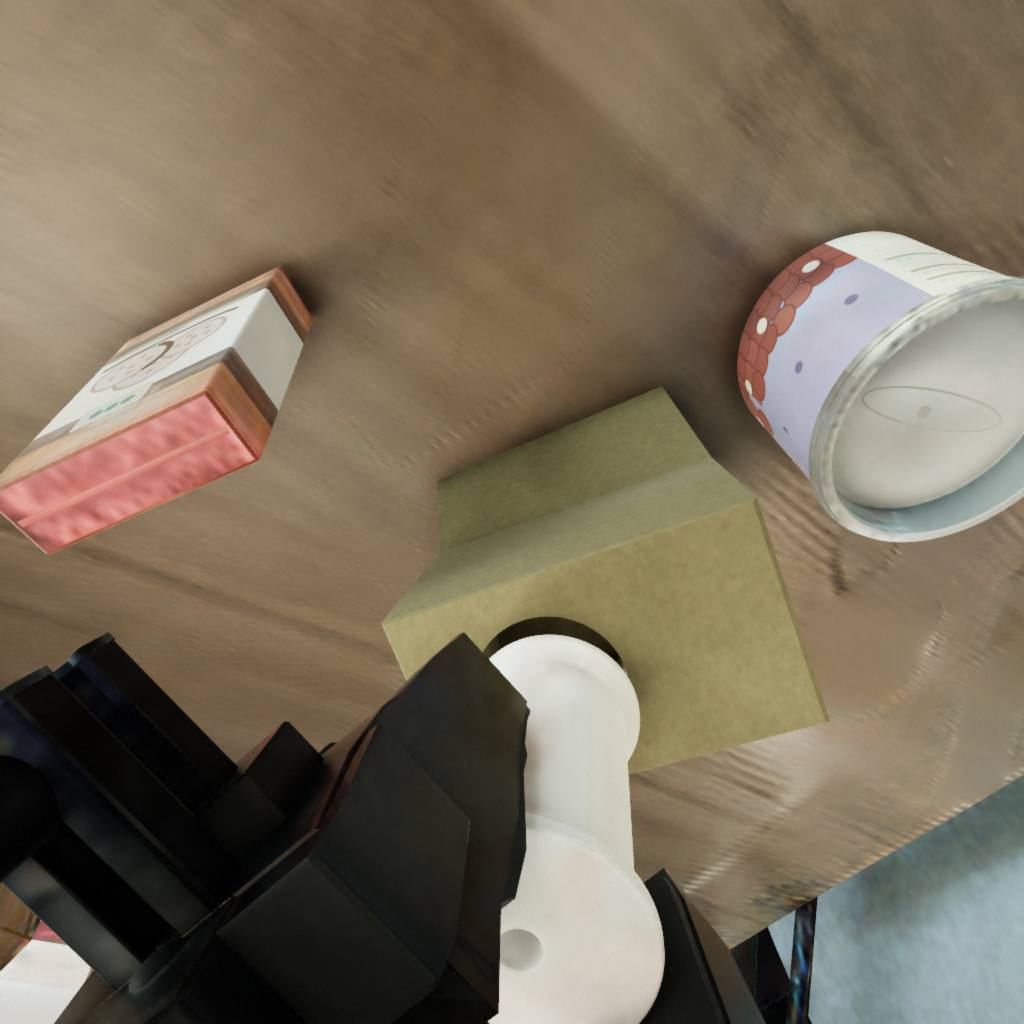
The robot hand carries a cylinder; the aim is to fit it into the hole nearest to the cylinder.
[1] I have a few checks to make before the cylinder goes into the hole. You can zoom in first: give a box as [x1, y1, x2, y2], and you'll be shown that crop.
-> [250, 490, 770, 1010]
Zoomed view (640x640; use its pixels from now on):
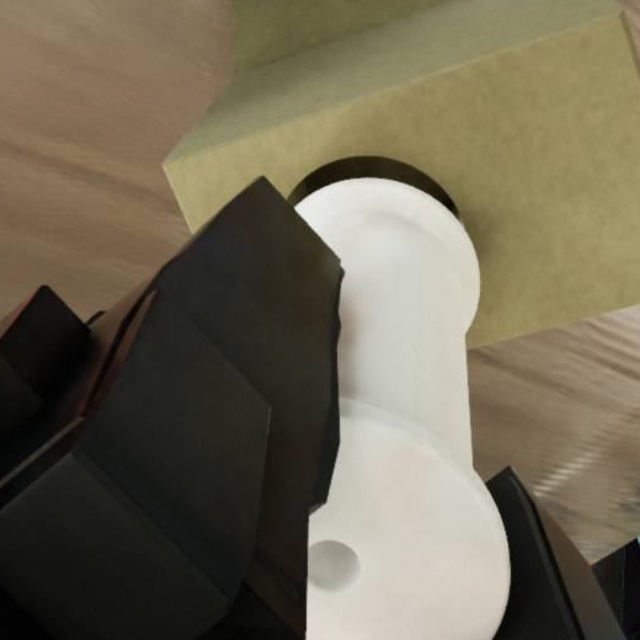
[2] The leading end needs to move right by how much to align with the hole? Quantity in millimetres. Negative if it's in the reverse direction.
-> -1.1
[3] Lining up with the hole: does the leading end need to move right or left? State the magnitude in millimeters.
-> 1.1 mm left
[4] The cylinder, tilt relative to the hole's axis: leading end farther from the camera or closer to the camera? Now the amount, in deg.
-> 0°
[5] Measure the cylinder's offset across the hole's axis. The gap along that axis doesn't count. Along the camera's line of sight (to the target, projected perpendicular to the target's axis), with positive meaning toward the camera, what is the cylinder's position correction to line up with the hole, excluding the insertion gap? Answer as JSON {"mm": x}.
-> {"mm": -2.8}
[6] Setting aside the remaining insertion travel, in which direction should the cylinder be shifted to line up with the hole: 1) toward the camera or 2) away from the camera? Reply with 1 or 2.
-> 2
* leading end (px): (373, 275)
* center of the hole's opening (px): (370, 246)
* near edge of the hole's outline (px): (383, 157)
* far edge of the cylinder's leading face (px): (359, 366)
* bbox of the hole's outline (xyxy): [276, 155, 467, 332]
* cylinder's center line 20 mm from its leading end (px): (361, 358)
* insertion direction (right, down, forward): [0.13, -0.22, 0.97]
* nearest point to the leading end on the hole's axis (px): (363, 290)
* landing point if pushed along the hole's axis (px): (379, 231)
